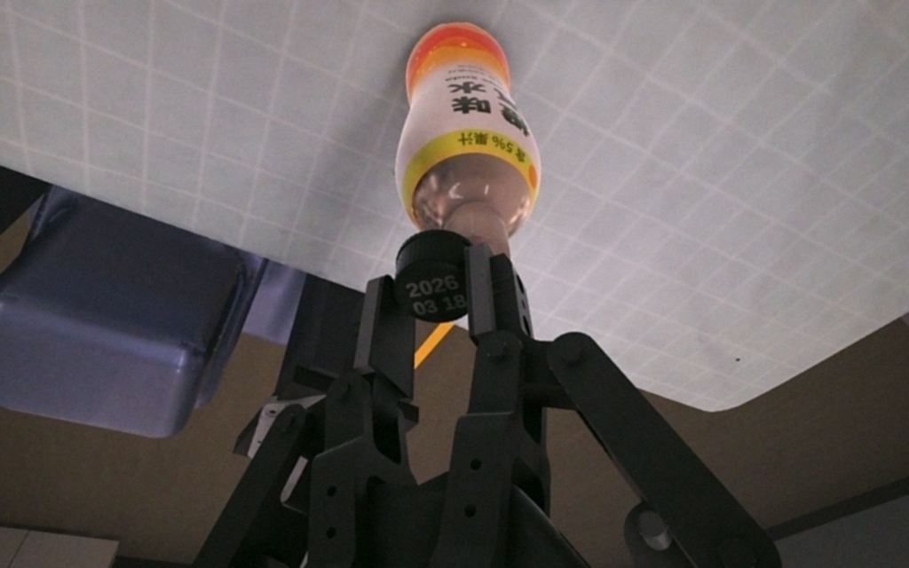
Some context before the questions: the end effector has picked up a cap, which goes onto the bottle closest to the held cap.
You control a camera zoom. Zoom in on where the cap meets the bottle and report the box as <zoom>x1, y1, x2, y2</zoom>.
<zoom>310, 130, 570, 390</zoom>
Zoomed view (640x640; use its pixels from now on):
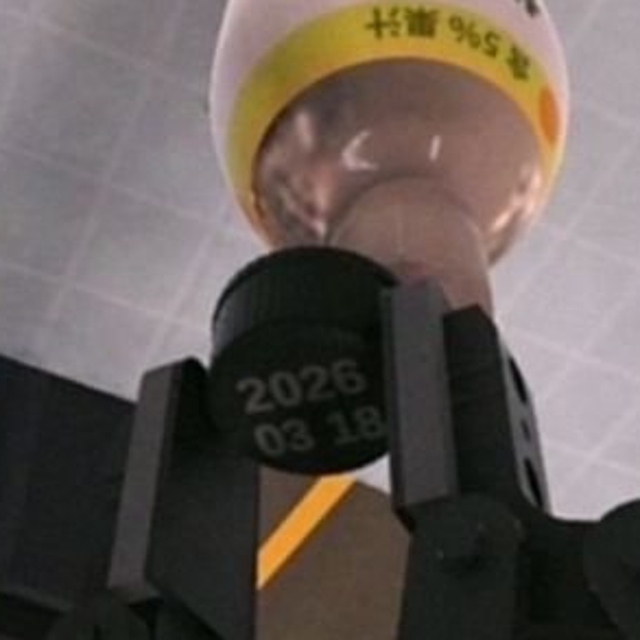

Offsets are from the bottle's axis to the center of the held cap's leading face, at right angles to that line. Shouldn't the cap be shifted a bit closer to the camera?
No

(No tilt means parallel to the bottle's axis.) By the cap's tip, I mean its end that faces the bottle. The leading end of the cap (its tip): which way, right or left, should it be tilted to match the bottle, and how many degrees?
Left, 4°

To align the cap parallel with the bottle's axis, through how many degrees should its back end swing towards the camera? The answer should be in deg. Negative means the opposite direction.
-4

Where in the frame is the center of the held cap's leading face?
[318, 331]

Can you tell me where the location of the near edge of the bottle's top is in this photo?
[410, 259]

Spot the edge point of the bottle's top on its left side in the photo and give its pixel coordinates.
[329, 329]

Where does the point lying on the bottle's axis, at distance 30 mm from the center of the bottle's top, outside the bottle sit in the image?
[428, 473]

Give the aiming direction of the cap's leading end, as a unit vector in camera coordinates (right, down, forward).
[0.04, -0.65, 0.75]

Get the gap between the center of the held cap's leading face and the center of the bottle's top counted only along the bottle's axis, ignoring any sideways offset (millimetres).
6

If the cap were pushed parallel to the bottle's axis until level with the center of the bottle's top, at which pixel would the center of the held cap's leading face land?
[317, 305]

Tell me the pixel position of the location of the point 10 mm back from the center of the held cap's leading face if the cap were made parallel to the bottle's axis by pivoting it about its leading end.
[319, 379]

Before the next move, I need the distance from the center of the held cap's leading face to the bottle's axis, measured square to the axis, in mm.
15
